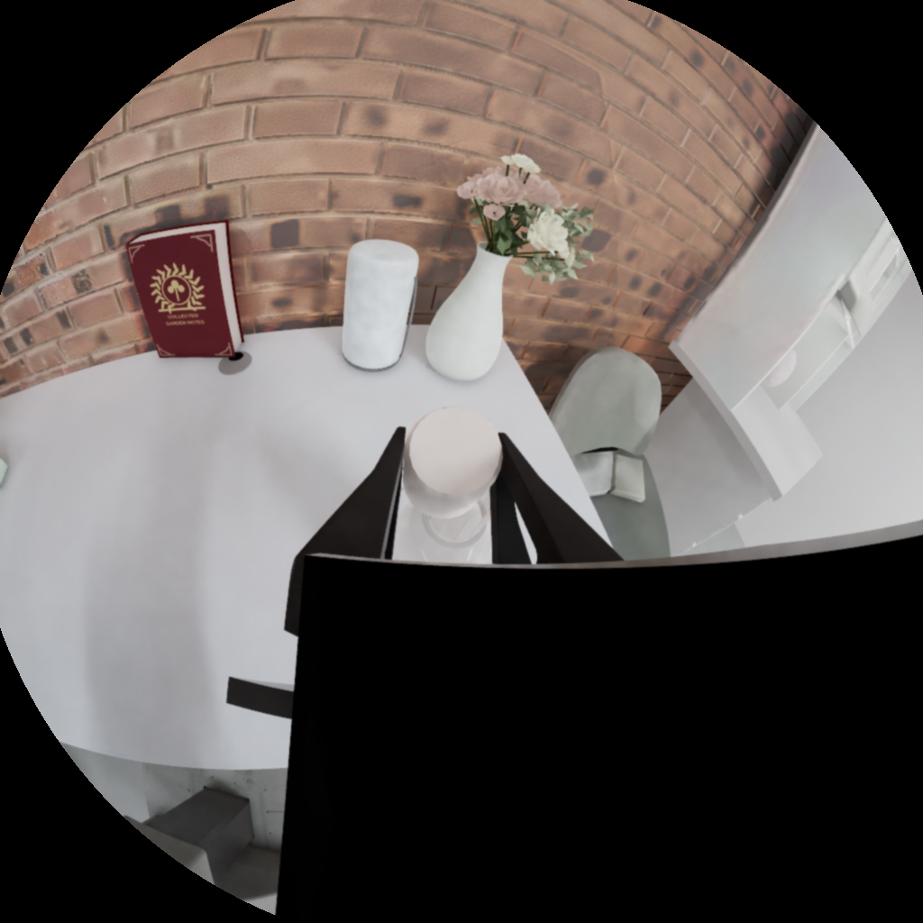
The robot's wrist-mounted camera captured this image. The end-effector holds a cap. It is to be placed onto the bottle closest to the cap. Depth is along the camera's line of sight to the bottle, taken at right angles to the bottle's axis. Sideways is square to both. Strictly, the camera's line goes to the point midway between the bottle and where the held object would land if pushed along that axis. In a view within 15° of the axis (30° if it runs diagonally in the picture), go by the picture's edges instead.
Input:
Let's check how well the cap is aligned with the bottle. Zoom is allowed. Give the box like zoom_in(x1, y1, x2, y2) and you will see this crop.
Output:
zoom_in(330, 350, 550, 570)
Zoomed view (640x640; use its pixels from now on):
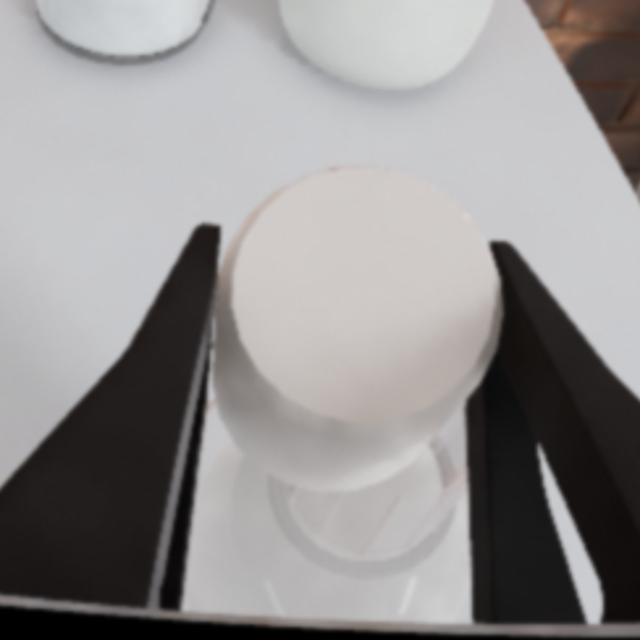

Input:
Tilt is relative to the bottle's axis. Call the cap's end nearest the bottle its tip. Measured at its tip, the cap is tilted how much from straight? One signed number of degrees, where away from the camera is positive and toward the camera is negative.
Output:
+14°

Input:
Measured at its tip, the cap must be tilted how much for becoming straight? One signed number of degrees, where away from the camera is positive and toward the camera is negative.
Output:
-14°

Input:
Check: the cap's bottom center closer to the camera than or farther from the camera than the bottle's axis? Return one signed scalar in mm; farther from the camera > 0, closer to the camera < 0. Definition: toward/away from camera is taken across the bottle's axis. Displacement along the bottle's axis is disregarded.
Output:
-8.9
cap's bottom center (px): (334, 367)
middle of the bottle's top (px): (404, 412)
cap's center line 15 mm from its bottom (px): (348, 331)
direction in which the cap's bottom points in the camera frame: [-0.17, 0.35, 0.92]
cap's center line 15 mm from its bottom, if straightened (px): (358, 309)
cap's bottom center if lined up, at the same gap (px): (432, 361)
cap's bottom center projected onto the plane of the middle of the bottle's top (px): (313, 419)
